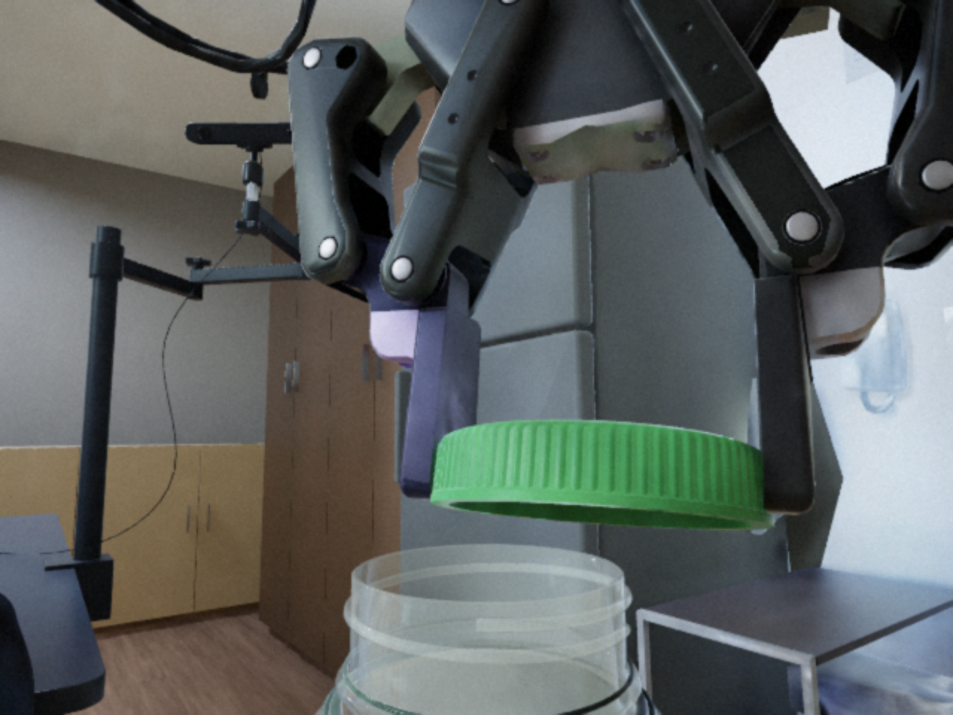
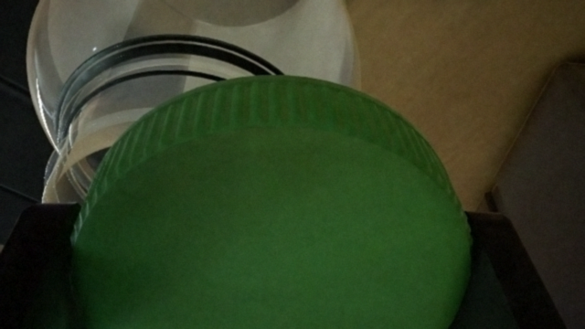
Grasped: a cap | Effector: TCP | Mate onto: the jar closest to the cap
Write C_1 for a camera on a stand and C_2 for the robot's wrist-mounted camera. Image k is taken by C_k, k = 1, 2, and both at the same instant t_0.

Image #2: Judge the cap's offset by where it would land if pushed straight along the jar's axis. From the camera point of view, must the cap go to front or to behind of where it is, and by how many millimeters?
To behind, 9.8 mm

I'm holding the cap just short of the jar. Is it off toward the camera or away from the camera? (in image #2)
It's off toward the camera.

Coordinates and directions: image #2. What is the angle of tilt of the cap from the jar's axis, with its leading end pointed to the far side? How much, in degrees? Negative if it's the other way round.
10.8
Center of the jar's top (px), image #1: x=487, y=567
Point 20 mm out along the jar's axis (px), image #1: x=486, y=453
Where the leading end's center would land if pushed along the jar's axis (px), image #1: x=594, y=565
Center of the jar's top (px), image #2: x=177, y=231
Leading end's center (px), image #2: x=273, y=242
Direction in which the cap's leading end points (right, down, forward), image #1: [-0.08, 0.96, -0.28]
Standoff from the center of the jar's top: 8.6 mm
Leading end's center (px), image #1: x=593, y=516
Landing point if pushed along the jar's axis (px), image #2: x=273, y=203
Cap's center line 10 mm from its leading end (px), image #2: x=274, y=288

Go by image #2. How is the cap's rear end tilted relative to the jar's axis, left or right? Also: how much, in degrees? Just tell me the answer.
Left, 0.2°
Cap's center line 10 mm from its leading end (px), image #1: x=595, y=461

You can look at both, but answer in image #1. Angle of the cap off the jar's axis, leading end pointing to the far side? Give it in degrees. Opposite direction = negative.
-10.1

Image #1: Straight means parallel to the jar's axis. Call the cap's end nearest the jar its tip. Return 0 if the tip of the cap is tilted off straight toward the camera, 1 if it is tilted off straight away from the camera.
0
